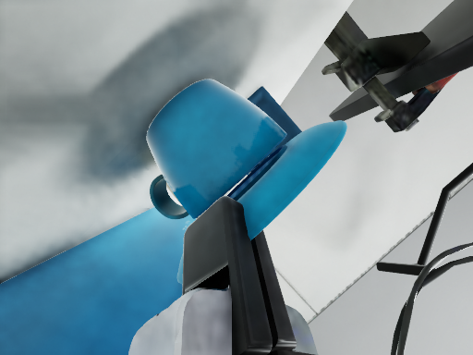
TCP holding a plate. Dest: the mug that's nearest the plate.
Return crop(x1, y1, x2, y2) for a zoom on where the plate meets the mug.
crop(160, 70, 360, 270)
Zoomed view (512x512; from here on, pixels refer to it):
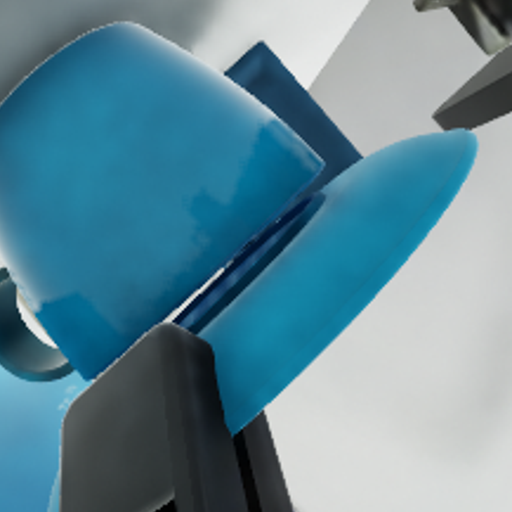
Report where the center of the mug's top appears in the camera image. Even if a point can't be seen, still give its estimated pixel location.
(205, 272)
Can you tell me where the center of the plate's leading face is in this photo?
(212, 289)
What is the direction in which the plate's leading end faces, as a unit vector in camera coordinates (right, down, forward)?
[-0.69, -0.72, -0.02]
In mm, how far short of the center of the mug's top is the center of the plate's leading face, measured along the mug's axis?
3.3 mm
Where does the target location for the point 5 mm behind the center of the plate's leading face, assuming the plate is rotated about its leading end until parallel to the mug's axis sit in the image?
(230, 309)
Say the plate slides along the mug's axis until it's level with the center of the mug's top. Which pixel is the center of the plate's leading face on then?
(201, 276)
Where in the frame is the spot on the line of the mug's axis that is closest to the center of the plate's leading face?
(217, 285)
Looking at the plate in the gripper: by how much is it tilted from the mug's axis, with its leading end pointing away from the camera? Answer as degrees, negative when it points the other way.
+0.9
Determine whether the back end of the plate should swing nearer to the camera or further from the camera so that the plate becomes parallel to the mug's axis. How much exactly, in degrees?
0.9° further
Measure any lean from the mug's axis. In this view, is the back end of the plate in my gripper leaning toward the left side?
No
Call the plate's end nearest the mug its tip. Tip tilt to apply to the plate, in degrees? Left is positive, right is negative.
-1.6°
